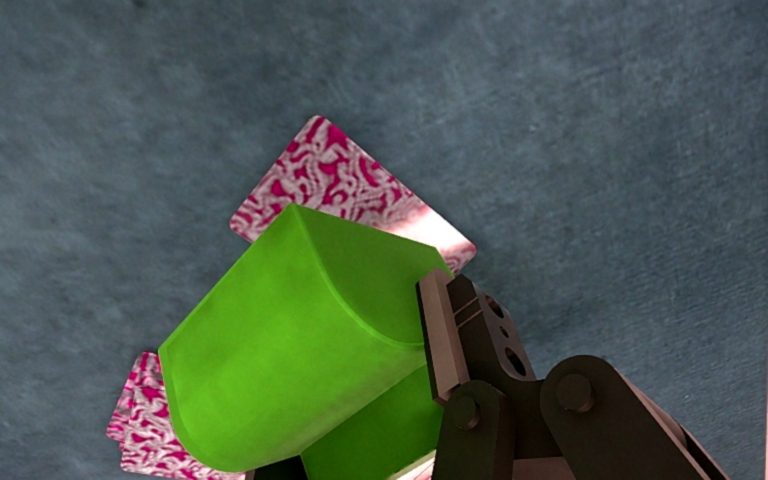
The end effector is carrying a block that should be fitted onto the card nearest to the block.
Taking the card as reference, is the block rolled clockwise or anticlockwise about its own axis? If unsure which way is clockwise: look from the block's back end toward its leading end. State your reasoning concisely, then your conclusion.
Across its leading end, its midline runs from (253, 345) to (378, 227)
Matched to the card, that would run from (250, 345) to (381, 228)
So it's rolled about 2° anticlockwise
Final answer: anticlockwise
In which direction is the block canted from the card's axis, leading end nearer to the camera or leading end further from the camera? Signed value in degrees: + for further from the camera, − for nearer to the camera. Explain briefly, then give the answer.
If it were straight, the block would be seen about 31° from end-on
It's seen about 63° from end-on
Its back end leans 63 - 31 = 32° further from the camera, so its leading end points nearer to the camera
Final answer: -32
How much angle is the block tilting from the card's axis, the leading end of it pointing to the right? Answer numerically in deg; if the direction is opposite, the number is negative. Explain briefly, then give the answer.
Leading end at (310, 292)
50 mm back along its center line: (381, 461)
If it were straight, that would be at (294, 427)
The difference has a component of 87.4 px to the right
At about 4.61 px/mm, that's 87.4 / 4.61 = 19.0 mm
Its back end leans asin(19.0 / 50) = 22° that way, so its leading end points to the left
Final answer: -22
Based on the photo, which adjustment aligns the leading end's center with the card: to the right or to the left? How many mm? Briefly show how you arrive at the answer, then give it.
Leading end at (310, 292), card at (358, 238)
Gap along the axis ≈ 45.6 mm
Pushed straight on, it lands at (317, 232)
Its miss has a component of 40.8 px to the left
Scale that way ≈ 2.49 px/mm
Offset = 40.8 / 2.49 = 16.4 mm
Final answer: 16.4 mm right
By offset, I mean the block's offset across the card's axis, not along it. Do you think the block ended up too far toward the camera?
Yes
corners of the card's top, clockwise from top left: (316, 109), (481, 250), (390, 338), (224, 225)
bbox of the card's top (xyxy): [224, 109, 481, 338]
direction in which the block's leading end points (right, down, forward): [-0.43, -0.76, 0.49]
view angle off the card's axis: 24 degrees
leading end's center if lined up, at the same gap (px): (364, 298)
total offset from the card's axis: 16.6 mm
